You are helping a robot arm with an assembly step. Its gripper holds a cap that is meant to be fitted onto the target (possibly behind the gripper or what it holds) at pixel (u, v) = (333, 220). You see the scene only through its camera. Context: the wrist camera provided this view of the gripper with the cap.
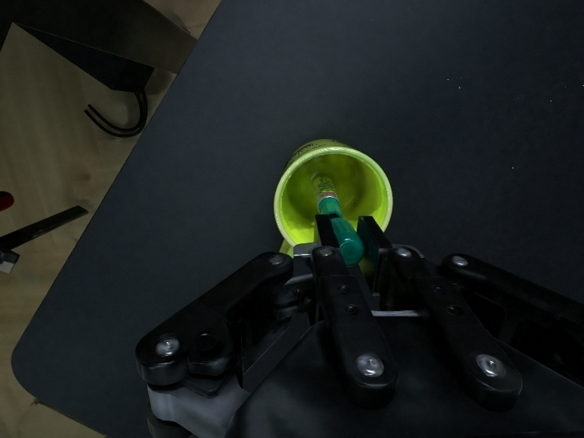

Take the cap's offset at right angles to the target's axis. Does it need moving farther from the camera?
Yes.
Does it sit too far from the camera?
No.
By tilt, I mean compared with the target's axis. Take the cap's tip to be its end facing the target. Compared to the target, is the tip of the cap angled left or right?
Left.
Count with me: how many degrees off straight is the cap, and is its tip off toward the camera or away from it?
3 degrees, away from the camera.
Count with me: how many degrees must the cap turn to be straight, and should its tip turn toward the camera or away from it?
3 degrees, toward the camera.
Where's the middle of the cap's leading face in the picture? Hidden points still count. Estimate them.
[337, 233]
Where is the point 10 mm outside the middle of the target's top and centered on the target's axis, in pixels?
[334, 225]
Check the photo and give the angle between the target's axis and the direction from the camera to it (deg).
18
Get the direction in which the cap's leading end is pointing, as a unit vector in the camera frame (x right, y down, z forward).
[-0.03, -0.22, 0.97]
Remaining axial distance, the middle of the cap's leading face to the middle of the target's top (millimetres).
37 mm
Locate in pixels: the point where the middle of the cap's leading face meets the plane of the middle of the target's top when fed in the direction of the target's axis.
[331, 214]
